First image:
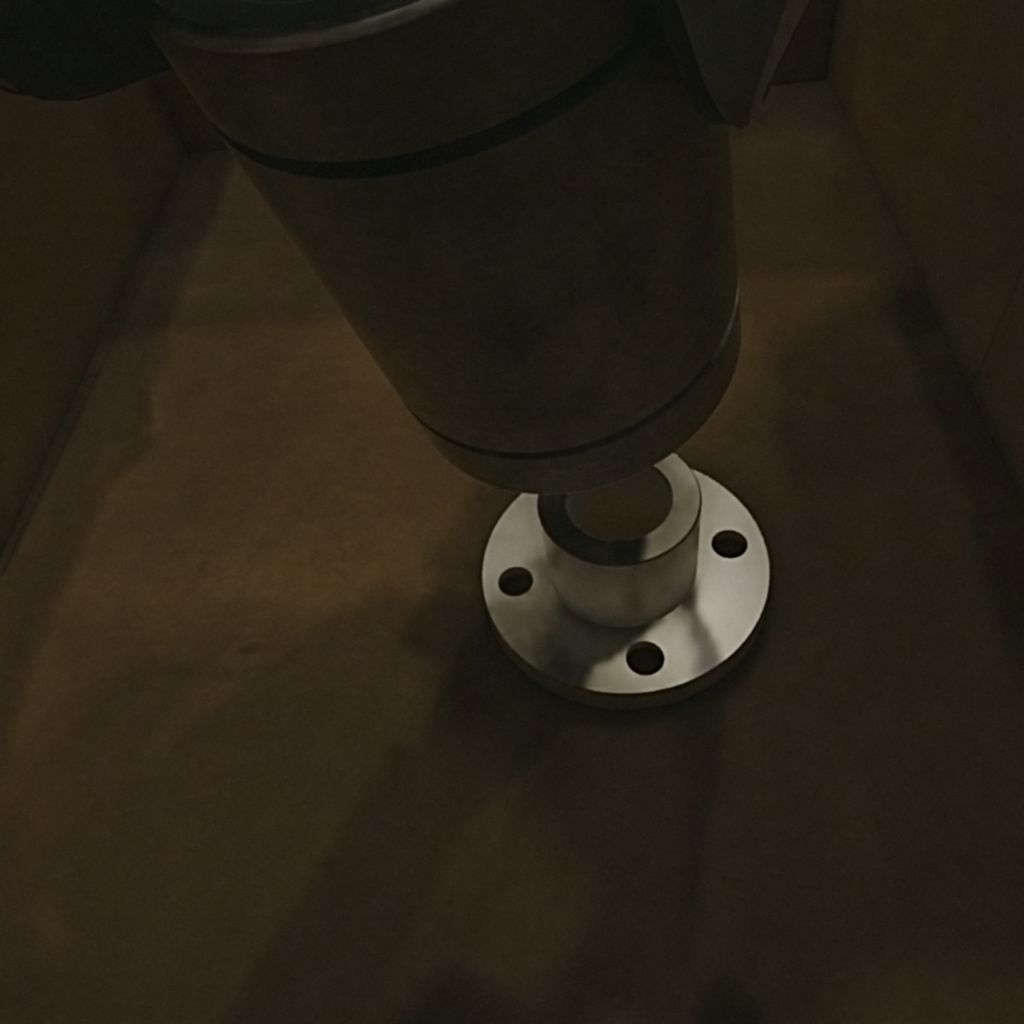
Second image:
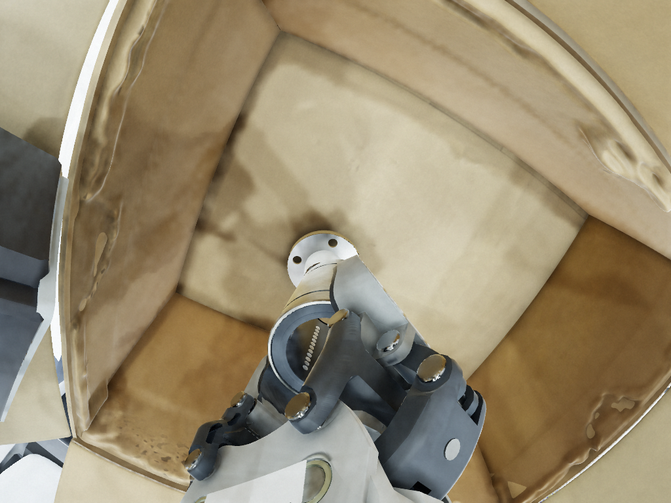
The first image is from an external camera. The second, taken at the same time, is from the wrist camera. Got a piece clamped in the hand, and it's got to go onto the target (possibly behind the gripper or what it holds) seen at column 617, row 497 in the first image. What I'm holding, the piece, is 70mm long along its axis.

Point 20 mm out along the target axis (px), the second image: (323, 295)
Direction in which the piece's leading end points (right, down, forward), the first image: [0.27, 0.44, 0.86]
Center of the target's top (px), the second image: (323, 280)
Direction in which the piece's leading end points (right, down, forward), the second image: [0.08, -0.21, 0.98]
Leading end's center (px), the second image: (338, 299)
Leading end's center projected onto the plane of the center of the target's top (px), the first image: (581, 467)
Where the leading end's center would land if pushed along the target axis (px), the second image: (337, 278)
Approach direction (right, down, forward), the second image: [-0.02, -0.40, 0.92]
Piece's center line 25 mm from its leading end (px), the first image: (527, 230)

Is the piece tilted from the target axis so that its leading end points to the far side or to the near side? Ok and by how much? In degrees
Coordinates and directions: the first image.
11° to the far side

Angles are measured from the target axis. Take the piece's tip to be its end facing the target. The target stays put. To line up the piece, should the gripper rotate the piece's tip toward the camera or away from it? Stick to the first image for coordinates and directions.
Rotate the tip 11° toward the camera.

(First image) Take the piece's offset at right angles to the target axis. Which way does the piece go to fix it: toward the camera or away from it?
Toward the camera, 7.6 mm.

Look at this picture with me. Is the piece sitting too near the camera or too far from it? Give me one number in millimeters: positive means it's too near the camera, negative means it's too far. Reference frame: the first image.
-7.6 mm
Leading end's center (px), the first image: (568, 348)

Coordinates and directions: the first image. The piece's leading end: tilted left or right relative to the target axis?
Right
